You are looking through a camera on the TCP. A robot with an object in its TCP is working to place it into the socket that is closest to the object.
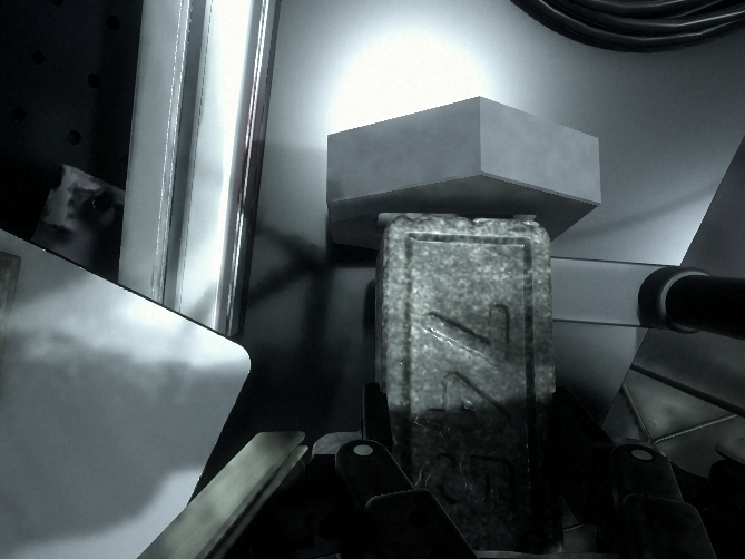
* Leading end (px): [457, 229]
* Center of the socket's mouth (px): [450, 226]
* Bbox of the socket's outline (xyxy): [374, 212, 539, 238]
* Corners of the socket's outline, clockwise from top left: [376, 212], [539, 214], [514, 238], [374, 237]
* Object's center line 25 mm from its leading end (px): [458, 303]
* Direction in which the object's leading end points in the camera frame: [0.02, -0.98, 0.22]
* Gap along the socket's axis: 4.1 mm
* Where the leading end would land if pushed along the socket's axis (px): [457, 216]
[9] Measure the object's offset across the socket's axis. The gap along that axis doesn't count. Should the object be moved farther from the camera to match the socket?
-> Yes
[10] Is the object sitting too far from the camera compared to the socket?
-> No
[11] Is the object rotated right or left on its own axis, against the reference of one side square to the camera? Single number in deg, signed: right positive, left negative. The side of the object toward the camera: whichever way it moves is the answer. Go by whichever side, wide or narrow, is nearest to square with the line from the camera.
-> 12
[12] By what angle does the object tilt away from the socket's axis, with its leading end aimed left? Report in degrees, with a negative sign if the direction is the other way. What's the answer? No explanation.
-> 0
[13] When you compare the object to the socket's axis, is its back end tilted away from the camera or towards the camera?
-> Towards
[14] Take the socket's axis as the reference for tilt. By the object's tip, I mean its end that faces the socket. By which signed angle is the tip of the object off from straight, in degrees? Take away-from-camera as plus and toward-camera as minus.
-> +5°
